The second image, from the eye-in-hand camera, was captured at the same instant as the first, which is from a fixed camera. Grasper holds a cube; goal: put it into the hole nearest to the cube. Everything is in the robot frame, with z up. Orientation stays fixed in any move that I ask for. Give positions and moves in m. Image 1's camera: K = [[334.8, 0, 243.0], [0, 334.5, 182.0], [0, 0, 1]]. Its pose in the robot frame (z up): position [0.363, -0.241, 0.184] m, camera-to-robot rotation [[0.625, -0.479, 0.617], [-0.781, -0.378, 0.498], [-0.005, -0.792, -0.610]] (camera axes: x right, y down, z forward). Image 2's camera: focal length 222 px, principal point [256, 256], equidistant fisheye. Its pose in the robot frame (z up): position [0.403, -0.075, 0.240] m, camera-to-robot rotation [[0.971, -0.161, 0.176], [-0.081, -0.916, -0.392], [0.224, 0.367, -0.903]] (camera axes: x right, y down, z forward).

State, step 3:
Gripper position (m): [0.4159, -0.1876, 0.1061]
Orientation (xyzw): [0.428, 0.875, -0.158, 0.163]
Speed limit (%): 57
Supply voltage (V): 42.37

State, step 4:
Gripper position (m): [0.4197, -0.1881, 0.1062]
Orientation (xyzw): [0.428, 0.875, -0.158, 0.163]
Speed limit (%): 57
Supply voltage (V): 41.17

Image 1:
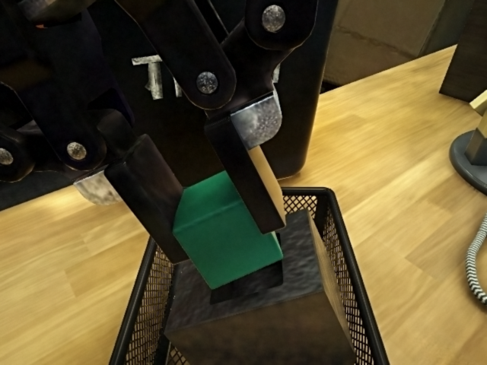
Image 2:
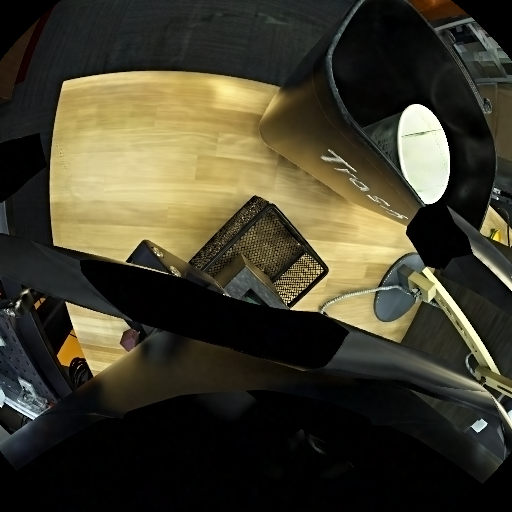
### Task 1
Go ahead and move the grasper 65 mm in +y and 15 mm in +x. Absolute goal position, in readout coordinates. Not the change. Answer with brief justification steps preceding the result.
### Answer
Now at [0.4197, -0.1881, 0.1062]
Move by [0.0150, 0.0650, 0.0000]
x: 0.4197 + 0.0150 = 0.4347
y: -0.1881 + 0.0650 = -0.1231
z: 0.1062 + 0.0000 = 0.1062
So: [0.4347, -0.1231, 0.1062]
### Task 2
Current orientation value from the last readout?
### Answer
[0.428, 0.875, -0.158, 0.163]
